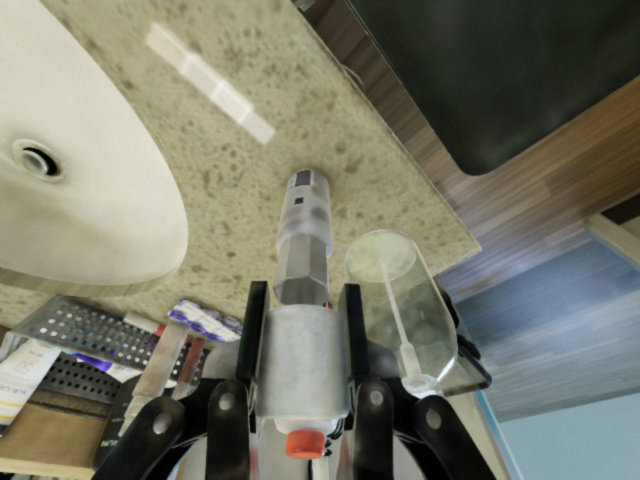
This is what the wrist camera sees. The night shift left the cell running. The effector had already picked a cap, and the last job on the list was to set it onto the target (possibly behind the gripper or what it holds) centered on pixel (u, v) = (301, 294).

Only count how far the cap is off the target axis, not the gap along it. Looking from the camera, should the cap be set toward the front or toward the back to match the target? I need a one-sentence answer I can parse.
It should be set toward the back.
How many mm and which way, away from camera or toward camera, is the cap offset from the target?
6.4 mm toward the camera.
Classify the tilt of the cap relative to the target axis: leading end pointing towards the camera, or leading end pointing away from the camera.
towards
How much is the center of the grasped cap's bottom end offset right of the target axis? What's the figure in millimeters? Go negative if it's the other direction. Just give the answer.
1.8
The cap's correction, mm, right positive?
-1.8 mm
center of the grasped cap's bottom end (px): [304, 318]
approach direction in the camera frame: [0.00, -0.64, 0.77]
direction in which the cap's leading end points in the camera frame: [0.00, -0.79, 0.61]
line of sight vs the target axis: 52°
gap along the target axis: 18.4 mm
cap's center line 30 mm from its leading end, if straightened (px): [300, 391]
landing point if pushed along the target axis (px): [305, 286]
